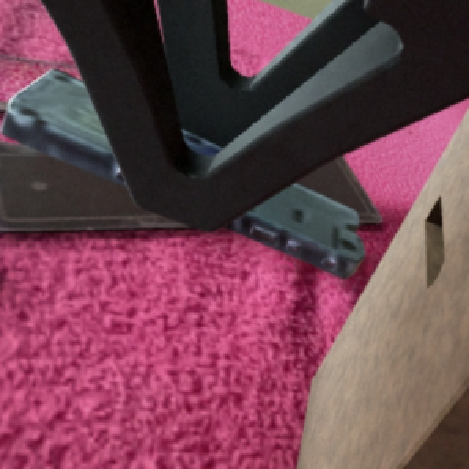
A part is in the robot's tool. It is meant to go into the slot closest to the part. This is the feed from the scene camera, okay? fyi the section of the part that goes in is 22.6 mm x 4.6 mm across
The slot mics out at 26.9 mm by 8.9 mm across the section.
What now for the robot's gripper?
Swing the part's rear end 4.2 degrees down in the image and 4.2 degrees away from the camera, pivoting on its leading end. Turn it 7.7 degrees clockwise, as seen from its rear end. Shift the part 7 mm up in the image and 9 mm away from the camera. Then slide it straight in.
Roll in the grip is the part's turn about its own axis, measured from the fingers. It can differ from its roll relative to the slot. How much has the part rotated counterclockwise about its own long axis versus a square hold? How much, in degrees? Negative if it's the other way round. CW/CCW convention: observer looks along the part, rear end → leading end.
15.1
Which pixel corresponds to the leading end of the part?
x=360, y=247
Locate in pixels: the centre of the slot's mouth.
x=434, y=240
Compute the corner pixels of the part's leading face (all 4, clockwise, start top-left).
x=365, y=217, x=366, y=263, x=355, y=280, x=355, y=233
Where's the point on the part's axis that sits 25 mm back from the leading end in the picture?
x=247, y=196
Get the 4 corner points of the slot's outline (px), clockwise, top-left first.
x=440, y=194, x=445, y=265, x=426, y=293, x=424, y=220
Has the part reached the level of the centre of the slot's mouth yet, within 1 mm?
no
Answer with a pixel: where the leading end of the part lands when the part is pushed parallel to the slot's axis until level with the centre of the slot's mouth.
x=434, y=273
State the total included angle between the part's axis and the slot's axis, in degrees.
6.0 degrees
